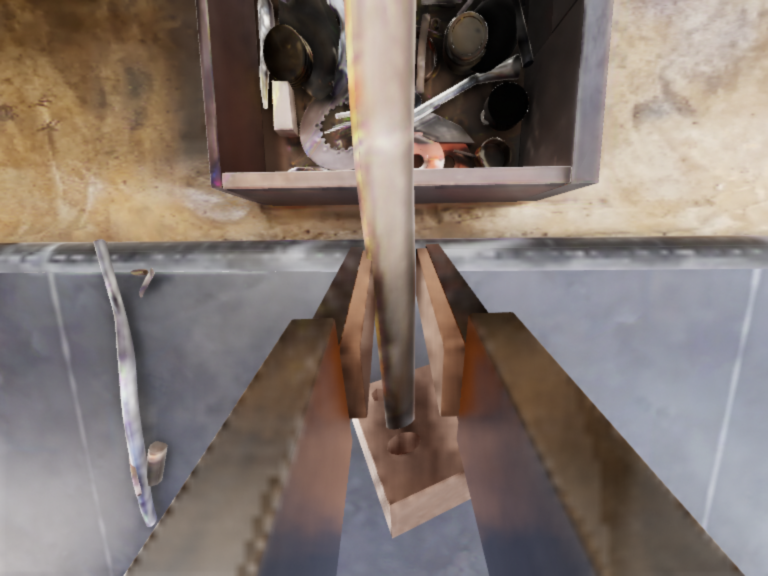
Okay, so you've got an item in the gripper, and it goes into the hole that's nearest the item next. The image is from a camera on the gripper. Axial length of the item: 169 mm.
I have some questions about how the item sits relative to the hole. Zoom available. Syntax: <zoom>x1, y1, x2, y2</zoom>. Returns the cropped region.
<zoom>340, 340, 490, 490</zoom>
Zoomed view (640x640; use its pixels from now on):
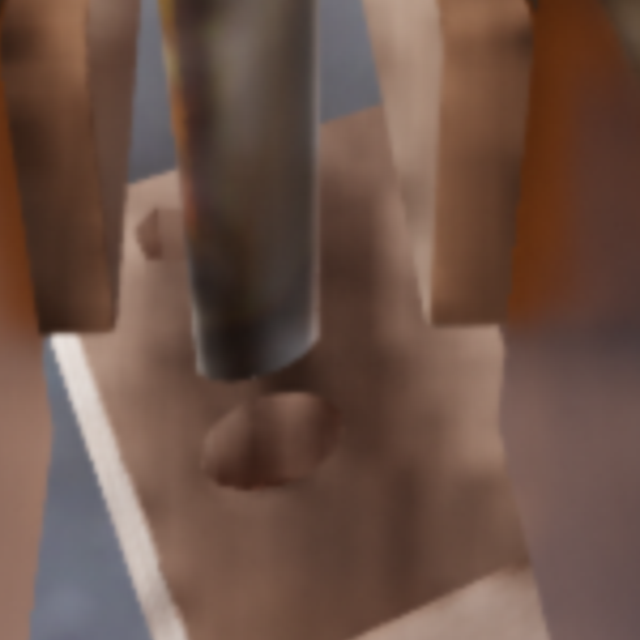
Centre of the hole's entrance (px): (272, 439)
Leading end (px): (257, 359)
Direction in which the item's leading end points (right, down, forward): [0.05, 0.92, 0.39]
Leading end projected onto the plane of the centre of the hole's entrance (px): (261, 438)

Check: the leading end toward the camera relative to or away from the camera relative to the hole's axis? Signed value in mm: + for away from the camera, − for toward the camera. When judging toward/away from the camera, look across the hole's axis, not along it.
0.1

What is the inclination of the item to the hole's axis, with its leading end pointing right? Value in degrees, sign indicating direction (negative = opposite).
0

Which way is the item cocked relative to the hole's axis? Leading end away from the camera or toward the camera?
Toward

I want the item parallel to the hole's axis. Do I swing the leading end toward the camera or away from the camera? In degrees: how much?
Away, 3°

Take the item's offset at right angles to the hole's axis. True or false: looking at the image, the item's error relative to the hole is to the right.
False

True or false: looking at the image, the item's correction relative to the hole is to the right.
True
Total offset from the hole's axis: 1.0 mm
